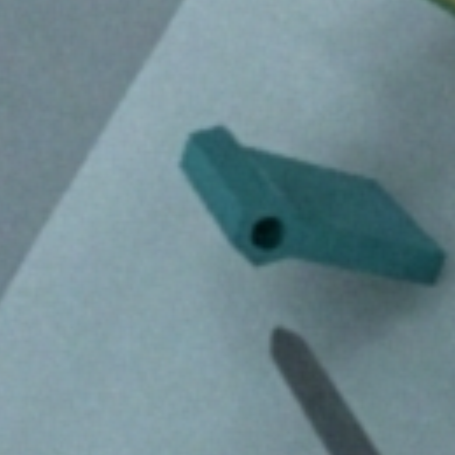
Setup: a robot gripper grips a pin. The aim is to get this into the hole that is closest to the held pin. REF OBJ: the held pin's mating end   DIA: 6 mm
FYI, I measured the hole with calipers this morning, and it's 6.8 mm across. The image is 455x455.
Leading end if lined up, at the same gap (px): [328, 316]
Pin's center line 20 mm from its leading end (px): [312, 388]

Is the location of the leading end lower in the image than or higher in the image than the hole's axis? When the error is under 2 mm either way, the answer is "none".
none

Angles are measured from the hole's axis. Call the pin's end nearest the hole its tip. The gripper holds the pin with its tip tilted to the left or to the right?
The tip is tilted to the right.
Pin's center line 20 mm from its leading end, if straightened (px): [317, 394]

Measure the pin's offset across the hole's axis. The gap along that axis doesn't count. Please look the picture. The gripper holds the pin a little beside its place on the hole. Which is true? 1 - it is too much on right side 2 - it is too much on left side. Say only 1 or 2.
2

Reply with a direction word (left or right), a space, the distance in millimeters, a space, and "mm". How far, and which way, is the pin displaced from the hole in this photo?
left 8.8 mm
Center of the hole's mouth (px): [268, 233]
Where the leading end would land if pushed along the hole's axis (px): [222, 246]

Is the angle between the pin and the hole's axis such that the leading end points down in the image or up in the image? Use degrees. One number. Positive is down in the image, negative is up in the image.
3.6

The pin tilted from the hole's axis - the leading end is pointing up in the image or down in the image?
Down
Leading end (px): [277, 332]
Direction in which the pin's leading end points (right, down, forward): [-0.34, -0.39, 0.85]
